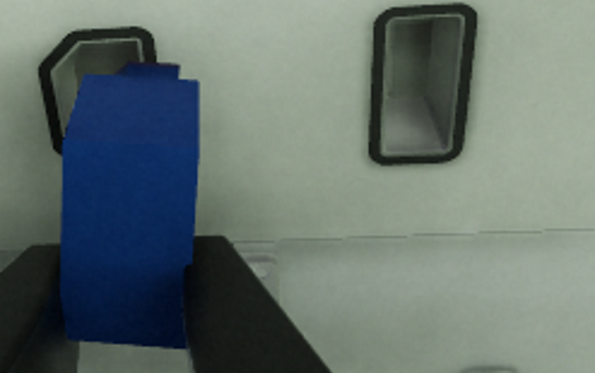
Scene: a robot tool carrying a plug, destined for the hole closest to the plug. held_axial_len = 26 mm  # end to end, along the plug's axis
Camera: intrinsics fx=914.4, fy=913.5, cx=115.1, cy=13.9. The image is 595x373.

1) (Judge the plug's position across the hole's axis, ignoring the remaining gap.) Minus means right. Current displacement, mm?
-4.6 mm
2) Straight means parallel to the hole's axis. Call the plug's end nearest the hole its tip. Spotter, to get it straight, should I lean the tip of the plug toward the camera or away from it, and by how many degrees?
Toward the camera, 15°
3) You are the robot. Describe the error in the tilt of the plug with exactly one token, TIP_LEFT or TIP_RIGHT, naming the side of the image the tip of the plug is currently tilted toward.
TIP_RIGHT
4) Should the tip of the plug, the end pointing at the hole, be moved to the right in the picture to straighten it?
No
